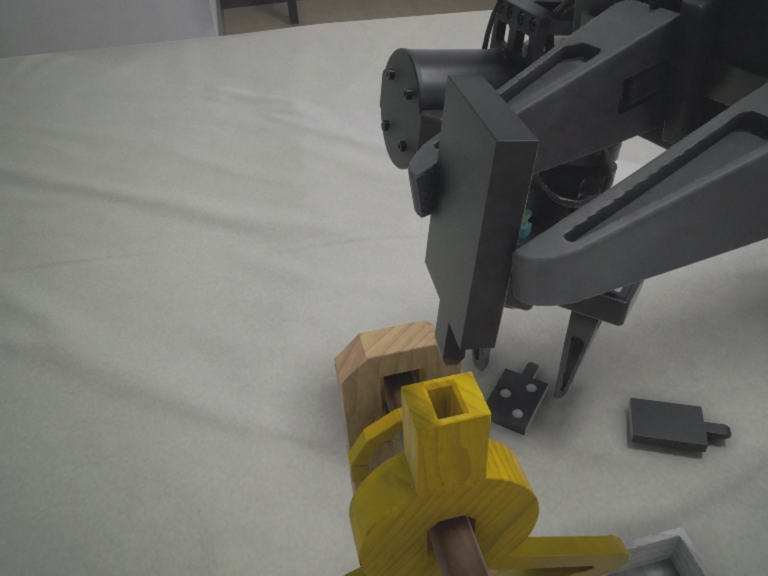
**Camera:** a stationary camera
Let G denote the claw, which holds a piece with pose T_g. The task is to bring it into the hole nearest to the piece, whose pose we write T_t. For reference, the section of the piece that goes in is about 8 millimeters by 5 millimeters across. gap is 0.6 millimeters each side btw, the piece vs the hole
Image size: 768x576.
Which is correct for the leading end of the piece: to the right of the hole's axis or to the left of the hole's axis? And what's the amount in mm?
0.5 mm right
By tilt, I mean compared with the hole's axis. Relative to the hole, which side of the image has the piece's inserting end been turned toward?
Left
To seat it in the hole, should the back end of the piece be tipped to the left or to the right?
left
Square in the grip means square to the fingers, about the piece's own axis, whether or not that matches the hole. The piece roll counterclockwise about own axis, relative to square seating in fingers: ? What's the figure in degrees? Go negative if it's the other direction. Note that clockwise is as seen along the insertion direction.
-21
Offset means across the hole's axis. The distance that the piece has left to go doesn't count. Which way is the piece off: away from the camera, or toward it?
toward
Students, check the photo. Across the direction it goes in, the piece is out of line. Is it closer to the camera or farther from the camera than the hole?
Closer
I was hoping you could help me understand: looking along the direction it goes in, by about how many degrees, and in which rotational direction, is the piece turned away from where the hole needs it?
4° clockwise
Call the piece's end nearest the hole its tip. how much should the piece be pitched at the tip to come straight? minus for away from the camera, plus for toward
-4°
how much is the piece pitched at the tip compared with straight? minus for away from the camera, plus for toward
+4°
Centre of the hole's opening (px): (445, 399)
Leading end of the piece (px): (448, 356)
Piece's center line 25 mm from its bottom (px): (463, 261)
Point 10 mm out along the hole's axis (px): (445, 369)
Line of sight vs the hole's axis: 41°
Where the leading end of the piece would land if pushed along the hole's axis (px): (447, 404)
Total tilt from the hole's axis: 8°
